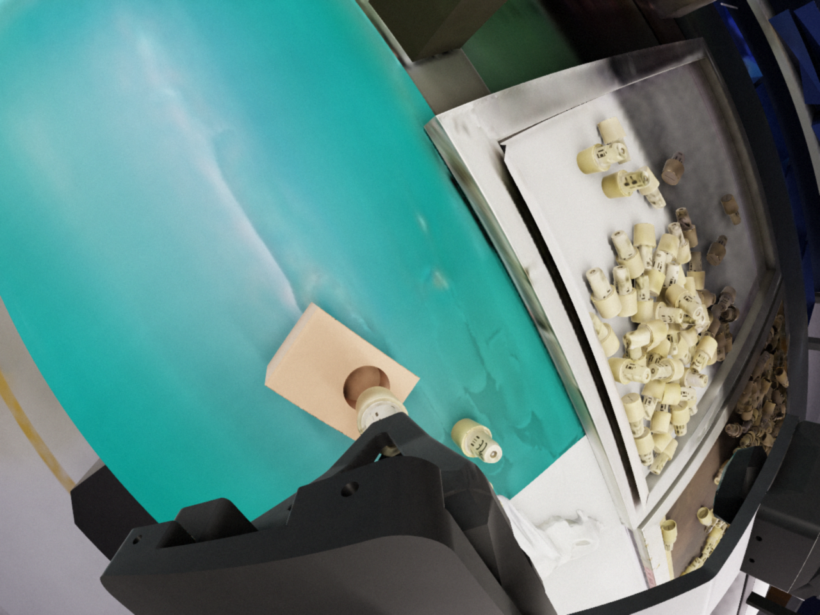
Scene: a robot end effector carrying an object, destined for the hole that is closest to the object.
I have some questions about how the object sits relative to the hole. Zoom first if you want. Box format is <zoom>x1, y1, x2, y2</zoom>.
<zoom>330, 350, 460, 480</zoom>
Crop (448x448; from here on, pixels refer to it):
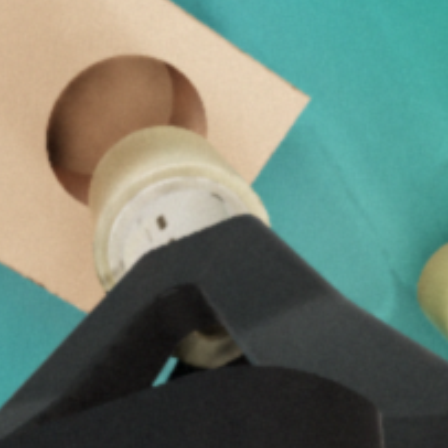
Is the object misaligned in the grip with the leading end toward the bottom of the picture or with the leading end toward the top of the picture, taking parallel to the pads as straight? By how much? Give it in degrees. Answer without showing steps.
Down, 3 deg
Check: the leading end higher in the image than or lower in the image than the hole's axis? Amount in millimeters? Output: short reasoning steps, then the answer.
Leading end at [160, 194], hole at [127, 135]
Gap along the axis ≈ 10.5 mm
Pushed straight in, it lands at [142, 171]
Its miss has a component of 37.5 px toward the bottom of the picture
Scale that way ≈ 6.62 px/mm
Offset = 37.5 / 6.62 = 5.7 mm
Final answer: Lower, 5.7 mm
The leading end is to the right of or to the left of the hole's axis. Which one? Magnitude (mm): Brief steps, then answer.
Leading end at [160, 194], hole at [127, 135]
Gap along the axis ≈ 10.5 mm
Pushed straight in, it lands at [142, 171]
Its miss has a component of 13.8 px right
Scale that way ≈ 6.8 px/mm
Offset = 13.8 / 6.8 = 2.0 mm
Final answer: Right, 2.0 mm
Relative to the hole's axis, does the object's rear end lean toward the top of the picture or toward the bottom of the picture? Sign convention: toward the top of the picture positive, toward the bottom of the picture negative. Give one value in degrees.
-2
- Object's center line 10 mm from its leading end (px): [171, 220]
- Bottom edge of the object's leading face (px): [161, 260]
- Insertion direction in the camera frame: [-0.32, -0.07, 0.94]
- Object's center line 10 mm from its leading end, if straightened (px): [178, 217]
